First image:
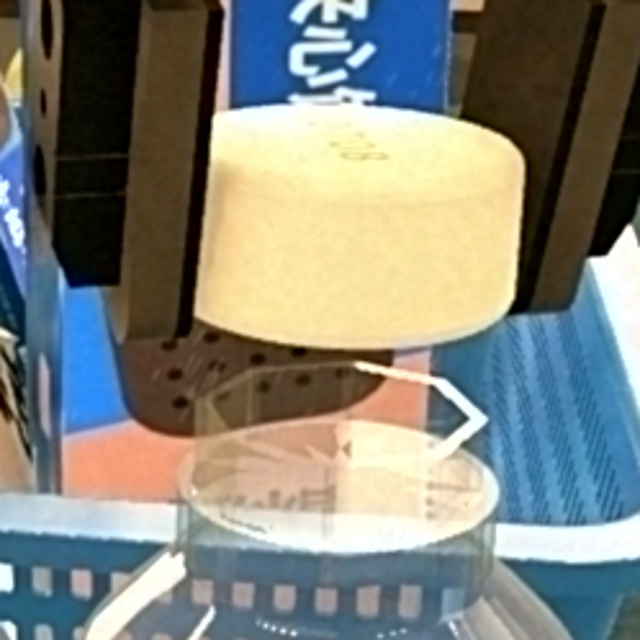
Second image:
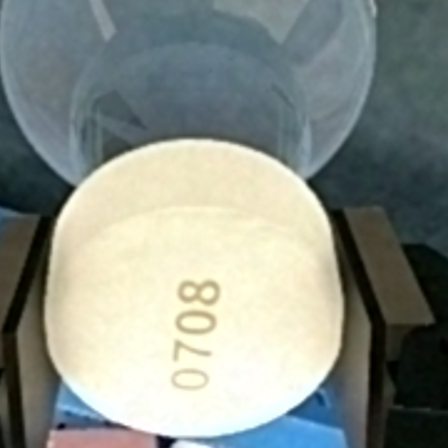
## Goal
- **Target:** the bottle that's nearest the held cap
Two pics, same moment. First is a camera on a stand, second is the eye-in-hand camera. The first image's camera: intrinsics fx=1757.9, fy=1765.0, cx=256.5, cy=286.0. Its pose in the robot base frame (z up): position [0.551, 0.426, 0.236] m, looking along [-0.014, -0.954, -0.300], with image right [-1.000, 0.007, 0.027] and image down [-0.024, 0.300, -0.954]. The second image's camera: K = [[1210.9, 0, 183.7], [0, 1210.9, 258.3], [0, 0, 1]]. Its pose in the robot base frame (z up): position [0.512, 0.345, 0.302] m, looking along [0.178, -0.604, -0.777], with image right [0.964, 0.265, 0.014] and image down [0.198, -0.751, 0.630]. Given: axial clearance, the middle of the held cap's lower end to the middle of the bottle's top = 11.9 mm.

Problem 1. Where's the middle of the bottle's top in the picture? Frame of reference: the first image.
(340, 410)
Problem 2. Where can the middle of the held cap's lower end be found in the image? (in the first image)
(338, 295)
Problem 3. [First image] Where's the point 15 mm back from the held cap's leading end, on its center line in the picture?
(345, 154)
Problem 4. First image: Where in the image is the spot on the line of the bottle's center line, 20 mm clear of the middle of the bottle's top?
(348, 225)
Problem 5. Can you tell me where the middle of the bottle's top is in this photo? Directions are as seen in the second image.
(191, 182)
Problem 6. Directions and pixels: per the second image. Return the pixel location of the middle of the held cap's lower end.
(192, 251)
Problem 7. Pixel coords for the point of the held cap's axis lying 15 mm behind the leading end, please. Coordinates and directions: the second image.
(194, 329)
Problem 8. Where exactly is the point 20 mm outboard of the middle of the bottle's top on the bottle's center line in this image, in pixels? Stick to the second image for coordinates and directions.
(194, 277)
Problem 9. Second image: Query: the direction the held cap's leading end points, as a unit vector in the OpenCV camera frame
[-0.01, -0.62, 0.78]
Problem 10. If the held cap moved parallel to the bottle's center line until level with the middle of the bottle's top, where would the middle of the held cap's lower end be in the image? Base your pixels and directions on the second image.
(190, 197)
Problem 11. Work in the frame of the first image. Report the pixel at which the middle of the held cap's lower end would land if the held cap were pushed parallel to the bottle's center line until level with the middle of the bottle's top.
(334, 402)
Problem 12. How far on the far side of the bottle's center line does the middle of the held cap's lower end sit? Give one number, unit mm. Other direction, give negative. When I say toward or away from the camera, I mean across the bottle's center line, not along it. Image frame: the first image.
2.3
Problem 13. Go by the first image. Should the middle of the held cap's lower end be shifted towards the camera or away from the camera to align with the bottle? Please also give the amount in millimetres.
towards, 2.3 mm
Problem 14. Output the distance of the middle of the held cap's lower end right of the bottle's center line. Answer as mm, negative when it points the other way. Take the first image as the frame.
-0.7
